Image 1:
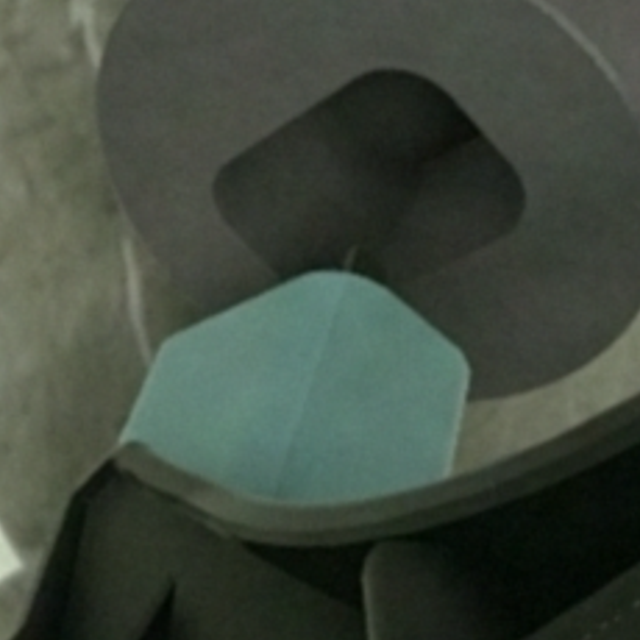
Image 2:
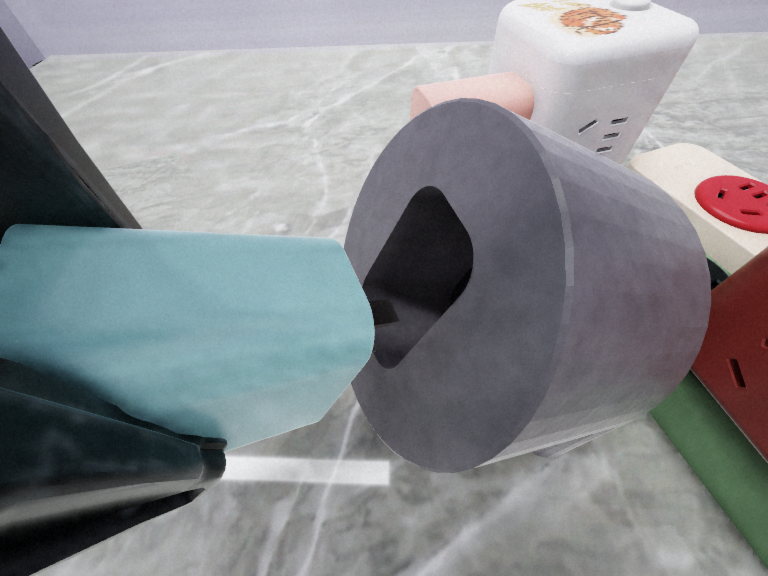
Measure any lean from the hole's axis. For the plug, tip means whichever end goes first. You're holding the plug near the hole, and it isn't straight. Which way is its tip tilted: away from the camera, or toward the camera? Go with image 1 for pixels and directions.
toward
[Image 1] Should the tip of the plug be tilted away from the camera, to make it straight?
Yes
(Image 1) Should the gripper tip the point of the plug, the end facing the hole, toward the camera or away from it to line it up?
Away from it
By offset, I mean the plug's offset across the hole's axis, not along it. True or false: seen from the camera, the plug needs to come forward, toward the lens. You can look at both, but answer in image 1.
True
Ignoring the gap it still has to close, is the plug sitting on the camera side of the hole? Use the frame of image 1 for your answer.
No
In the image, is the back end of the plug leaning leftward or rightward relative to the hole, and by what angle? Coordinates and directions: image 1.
Rightward, 7.2°
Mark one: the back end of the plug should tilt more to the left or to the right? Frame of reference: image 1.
left
